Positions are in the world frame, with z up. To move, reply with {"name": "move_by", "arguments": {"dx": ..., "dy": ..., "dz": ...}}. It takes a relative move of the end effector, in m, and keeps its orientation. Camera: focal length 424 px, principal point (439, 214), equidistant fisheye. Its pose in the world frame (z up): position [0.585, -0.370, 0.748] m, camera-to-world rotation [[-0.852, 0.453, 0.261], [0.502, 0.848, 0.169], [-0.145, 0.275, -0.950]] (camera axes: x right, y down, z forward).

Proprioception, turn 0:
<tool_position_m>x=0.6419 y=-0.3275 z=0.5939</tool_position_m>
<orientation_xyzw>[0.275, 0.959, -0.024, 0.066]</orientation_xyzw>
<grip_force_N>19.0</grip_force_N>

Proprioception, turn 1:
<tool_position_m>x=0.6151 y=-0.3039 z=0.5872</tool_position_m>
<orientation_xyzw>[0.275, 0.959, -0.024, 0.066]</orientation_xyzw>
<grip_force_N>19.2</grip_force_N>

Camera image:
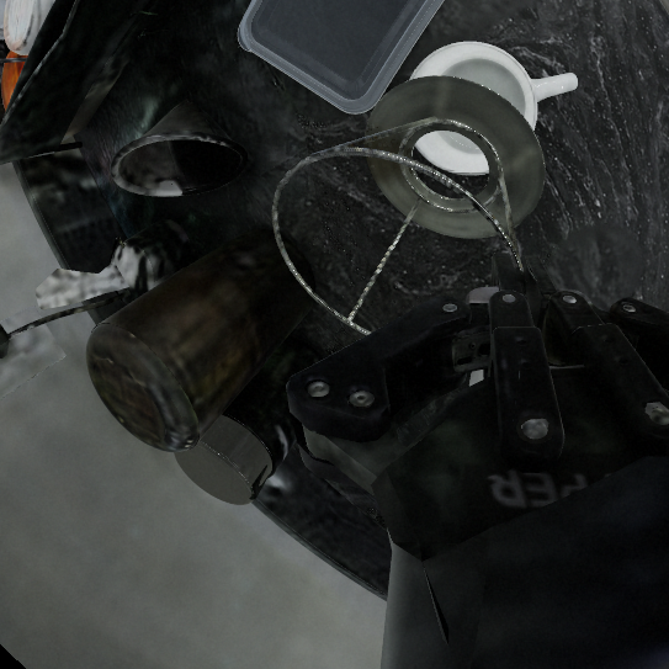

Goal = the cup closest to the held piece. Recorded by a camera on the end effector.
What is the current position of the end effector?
x=0.6151 y=-0.3039 z=0.5872

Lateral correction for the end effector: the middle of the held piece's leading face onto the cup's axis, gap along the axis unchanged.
{"name": "move_by", "arguments": {"dx": -0.0213, "dy": -0.0210, "dz": 0.0000}}

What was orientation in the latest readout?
[0.275, 0.959, -0.024, 0.066]
